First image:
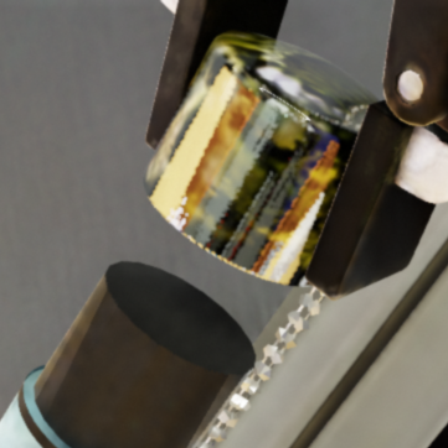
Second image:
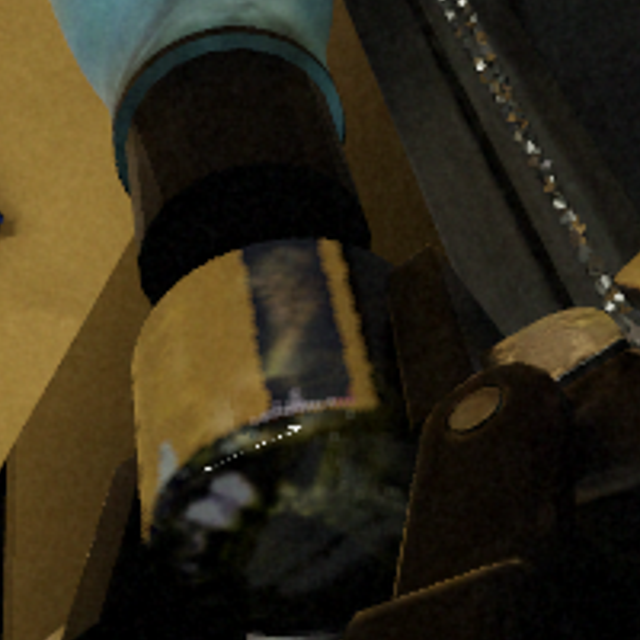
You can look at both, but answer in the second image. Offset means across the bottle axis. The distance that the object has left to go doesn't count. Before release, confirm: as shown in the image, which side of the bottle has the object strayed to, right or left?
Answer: Right
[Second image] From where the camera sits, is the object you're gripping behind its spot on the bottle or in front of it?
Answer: In front
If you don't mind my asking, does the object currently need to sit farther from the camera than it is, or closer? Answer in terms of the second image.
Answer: farther
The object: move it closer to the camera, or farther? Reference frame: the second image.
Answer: Farther
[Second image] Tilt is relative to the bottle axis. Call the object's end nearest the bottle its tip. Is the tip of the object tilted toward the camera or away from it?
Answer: away
